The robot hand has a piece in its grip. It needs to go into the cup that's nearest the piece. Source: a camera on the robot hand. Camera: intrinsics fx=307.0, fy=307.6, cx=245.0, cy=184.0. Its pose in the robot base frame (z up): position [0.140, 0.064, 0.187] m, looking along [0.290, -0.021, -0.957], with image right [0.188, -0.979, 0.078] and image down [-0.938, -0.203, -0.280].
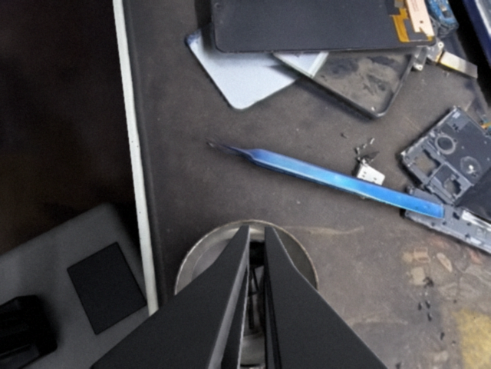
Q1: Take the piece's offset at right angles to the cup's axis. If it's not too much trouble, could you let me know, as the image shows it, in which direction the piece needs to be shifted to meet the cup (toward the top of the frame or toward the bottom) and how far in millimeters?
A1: Toward the bottom of the frame, 15.3 mm

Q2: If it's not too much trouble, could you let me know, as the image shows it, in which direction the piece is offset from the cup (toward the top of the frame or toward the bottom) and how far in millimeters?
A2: Toward the top of the frame, 15.3 mm

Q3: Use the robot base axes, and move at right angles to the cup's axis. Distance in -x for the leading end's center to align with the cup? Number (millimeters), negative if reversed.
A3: 15.7

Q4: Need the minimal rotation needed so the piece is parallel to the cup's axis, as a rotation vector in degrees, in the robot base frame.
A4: [2, 16, 0]

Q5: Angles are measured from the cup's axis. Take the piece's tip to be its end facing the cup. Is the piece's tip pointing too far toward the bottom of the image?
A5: No

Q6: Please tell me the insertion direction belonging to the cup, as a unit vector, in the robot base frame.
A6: [0.00, 0.00, -1.00]

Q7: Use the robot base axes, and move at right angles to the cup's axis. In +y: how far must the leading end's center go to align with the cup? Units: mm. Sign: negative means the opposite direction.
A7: 0.6

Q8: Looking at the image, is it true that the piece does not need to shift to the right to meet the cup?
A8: Yes

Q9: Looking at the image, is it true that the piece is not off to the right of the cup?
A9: No

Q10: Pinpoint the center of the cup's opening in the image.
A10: [247, 290]

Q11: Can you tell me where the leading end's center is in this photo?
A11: [256, 250]

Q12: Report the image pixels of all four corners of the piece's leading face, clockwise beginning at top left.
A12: [247, 238], [266, 239], [265, 261], [247, 260]

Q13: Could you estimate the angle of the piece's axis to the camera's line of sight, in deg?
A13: 11

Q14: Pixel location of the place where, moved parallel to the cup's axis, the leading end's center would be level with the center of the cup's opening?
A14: [256, 250]
